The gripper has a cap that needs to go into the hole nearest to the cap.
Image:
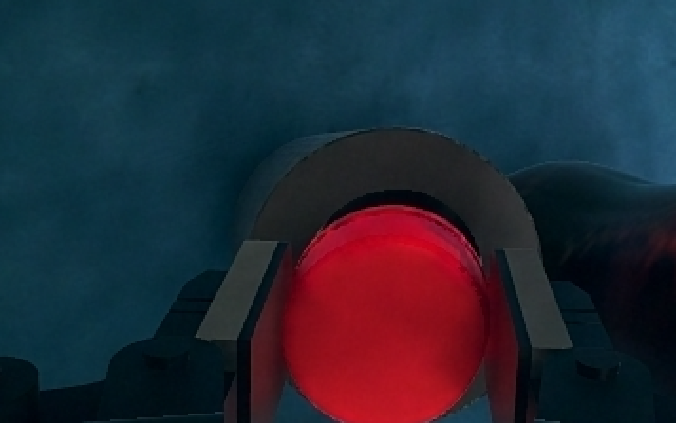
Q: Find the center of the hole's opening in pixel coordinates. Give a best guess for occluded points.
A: x=394, y=277

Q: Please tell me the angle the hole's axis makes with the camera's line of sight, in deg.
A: 9

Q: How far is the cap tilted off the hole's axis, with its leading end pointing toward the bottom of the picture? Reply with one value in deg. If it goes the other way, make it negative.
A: -10

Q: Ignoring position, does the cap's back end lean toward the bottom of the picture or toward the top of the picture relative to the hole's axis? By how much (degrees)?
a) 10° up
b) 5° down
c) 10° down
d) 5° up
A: c

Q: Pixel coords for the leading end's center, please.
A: x=389, y=299

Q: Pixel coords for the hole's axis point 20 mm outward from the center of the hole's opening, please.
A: x=390, y=296

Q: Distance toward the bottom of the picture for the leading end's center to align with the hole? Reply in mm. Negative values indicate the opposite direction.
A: -0.2

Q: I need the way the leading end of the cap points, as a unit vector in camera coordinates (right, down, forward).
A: [-0.06, -0.16, 0.98]
